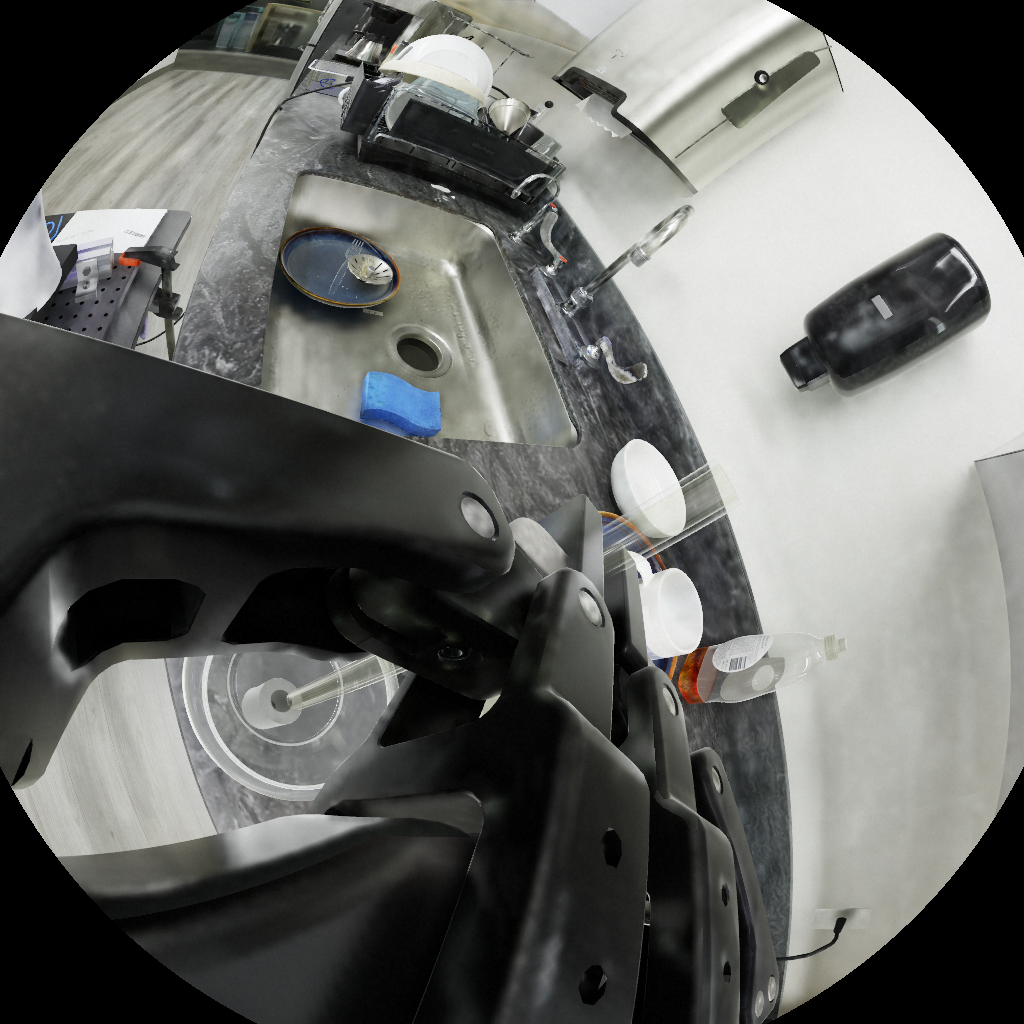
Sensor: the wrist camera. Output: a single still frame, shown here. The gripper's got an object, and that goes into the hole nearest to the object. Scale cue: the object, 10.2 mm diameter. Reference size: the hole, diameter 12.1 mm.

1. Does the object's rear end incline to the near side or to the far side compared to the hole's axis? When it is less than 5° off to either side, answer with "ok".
ok

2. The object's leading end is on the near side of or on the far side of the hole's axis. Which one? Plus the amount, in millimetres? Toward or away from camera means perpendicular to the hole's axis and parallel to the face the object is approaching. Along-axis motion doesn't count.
7.4 mm to the far side

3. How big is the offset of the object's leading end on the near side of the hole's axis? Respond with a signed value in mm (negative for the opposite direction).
-7.4
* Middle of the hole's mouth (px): (281, 701)
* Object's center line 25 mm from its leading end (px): (312, 693)
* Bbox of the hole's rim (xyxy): [270, 689, 291, 712]
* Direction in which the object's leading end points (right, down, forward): [-0.73, 0.49, 0.47]
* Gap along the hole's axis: 1.2 mm
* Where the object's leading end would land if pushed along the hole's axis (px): (294, 700)
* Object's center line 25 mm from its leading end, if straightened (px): (313, 693)
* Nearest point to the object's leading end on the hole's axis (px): (282, 700)
